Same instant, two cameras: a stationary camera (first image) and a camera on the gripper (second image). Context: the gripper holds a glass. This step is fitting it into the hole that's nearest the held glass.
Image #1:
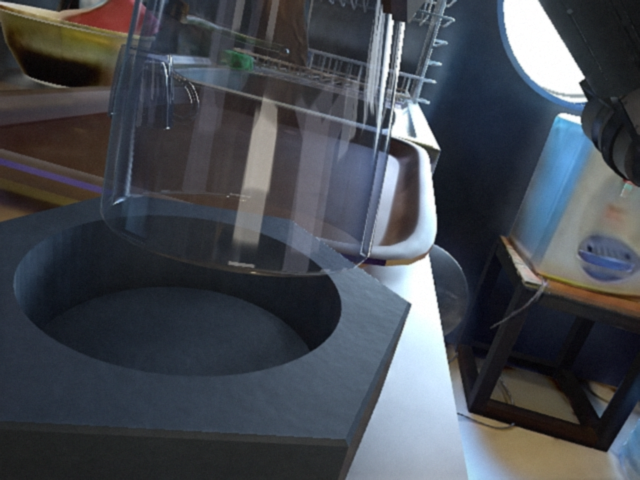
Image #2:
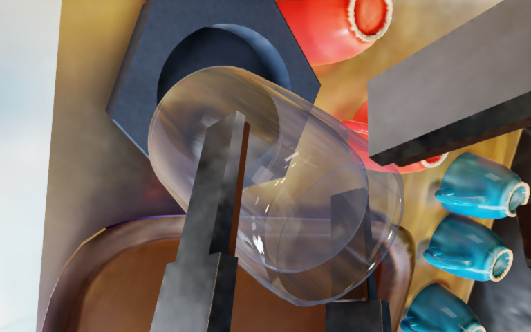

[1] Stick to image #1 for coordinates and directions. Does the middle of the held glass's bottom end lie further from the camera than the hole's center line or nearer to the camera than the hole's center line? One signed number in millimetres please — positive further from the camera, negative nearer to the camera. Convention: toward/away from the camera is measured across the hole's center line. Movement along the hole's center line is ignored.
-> 18.7
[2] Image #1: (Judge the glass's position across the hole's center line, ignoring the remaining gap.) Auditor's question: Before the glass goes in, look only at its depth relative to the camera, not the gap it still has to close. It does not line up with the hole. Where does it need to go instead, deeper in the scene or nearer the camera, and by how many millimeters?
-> Nearer the camera, 18.7 mm
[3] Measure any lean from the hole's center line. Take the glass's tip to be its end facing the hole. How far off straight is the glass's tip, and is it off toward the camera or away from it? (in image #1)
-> 7°, toward the camera
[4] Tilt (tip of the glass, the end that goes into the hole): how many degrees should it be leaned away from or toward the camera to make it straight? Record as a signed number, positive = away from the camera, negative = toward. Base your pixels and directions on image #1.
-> 7°
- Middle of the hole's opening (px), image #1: (194, 274)
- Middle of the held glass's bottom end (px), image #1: (242, 227)
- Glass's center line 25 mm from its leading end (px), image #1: (255, 144)
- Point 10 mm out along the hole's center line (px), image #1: (199, 240)
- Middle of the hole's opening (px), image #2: (229, 100)
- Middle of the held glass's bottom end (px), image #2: (220, 138)
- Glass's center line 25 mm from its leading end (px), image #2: (239, 153)
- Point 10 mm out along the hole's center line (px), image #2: (237, 102)
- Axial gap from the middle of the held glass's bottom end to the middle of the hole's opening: 7.9 mm
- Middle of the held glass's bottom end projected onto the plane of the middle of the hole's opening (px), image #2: (215, 135)
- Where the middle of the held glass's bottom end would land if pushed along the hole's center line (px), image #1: (238, 251)
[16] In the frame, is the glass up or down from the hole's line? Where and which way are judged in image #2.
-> It's down from the line in the frame.
